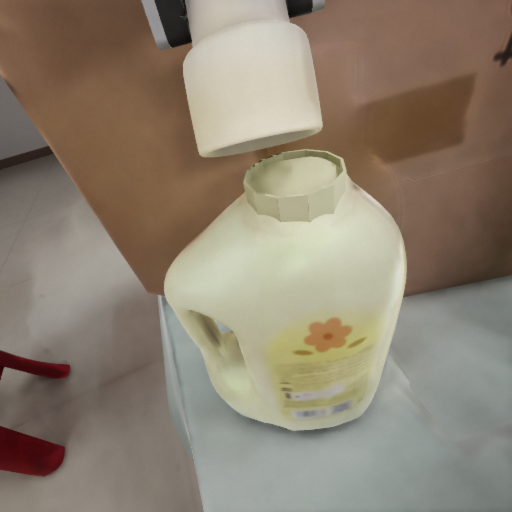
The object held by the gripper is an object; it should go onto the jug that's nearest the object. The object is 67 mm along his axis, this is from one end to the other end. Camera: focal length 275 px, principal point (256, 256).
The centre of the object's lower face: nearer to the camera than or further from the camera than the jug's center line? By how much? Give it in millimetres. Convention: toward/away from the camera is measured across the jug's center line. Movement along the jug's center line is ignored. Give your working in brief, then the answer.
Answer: Leading end at (260, 145), jug at (293, 170)
Gap along the axis ≈ 15.6 mm
Pushed straight on, it lands at (265, 175)
Its miss has a component of 0.4 px nearer to the camera
Scale that way ≈ 0.89 px/mm
Offset = 0.4 / 0.89 = 0.4 mm
Final answer: 0.4 mm nearer

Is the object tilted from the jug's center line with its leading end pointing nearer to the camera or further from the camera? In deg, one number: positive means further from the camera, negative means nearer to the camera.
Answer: -24

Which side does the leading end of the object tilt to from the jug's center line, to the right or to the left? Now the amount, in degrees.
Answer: 2° right

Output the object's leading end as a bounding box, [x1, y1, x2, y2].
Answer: [200, 129, 322, 157]

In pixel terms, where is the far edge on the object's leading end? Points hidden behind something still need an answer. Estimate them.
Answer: (264, 148)

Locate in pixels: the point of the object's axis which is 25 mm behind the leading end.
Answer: (249, 85)

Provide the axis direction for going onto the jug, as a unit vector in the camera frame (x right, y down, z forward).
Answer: [0.18, 0.73, 0.66]

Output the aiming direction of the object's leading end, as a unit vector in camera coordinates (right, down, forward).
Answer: [0.20, 0.94, 0.29]

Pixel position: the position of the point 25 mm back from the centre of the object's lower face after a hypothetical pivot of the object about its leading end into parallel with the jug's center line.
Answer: (250, 84)
